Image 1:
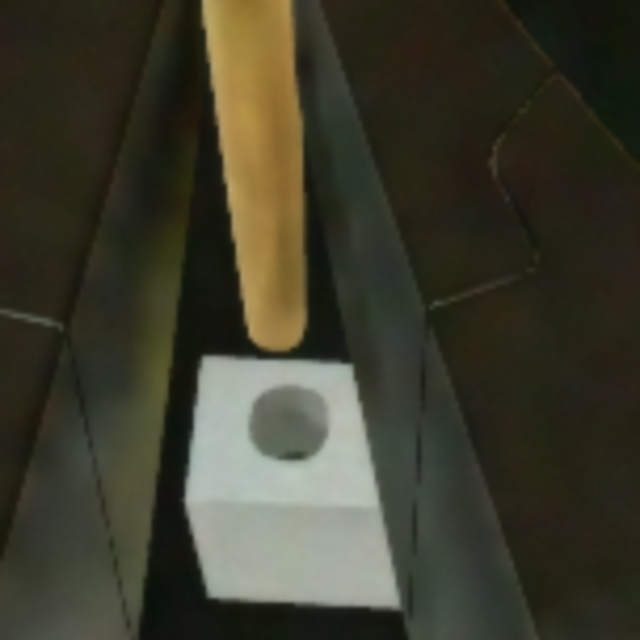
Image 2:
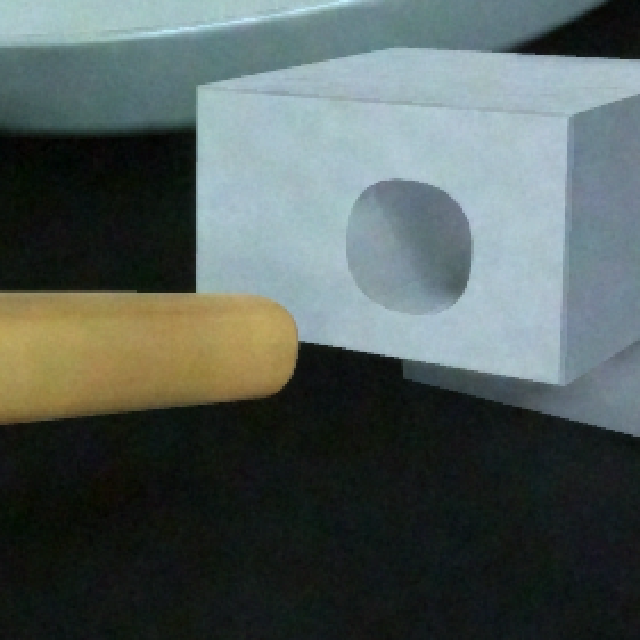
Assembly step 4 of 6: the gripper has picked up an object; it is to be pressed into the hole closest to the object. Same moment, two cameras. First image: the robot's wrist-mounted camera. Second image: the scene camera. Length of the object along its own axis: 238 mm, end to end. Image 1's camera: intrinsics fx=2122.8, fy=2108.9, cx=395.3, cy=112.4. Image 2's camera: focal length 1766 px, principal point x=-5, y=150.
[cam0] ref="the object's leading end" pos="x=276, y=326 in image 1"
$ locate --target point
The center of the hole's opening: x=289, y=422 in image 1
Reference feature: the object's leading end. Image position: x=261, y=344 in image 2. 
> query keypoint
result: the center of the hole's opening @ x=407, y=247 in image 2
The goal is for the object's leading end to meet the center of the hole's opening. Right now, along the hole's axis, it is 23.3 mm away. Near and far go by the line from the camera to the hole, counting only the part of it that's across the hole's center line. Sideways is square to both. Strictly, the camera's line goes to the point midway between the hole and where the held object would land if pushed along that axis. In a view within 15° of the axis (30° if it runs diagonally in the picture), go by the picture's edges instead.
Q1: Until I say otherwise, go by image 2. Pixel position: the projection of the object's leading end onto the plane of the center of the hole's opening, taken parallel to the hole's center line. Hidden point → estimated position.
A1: x=413, y=279
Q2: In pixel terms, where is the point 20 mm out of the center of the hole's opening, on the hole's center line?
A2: x=279, y=298
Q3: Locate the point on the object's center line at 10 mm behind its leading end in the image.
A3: x=176, y=349
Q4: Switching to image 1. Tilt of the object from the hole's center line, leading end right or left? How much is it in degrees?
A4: 0.8° left
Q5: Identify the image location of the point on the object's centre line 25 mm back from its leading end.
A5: x=272, y=265
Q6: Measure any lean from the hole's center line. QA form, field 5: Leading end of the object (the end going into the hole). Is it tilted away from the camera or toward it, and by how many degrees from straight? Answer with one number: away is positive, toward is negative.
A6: 11.0°
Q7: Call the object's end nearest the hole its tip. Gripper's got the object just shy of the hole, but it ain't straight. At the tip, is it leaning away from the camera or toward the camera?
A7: Away
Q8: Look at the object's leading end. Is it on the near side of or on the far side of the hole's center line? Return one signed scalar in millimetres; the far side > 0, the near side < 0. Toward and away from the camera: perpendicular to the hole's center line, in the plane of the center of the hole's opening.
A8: 2.5
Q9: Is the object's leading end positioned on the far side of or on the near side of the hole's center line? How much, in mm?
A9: 2.5 mm to the far side
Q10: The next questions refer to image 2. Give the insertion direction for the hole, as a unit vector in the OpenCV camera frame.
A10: [0.62, -0.13, 0.77]
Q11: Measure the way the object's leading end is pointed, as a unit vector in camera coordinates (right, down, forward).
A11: [0.65, 0.06, 0.75]
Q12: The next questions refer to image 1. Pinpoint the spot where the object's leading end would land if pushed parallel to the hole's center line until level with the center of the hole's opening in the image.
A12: x=287, y=405
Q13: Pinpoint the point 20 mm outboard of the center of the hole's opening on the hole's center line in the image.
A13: x=281, y=356
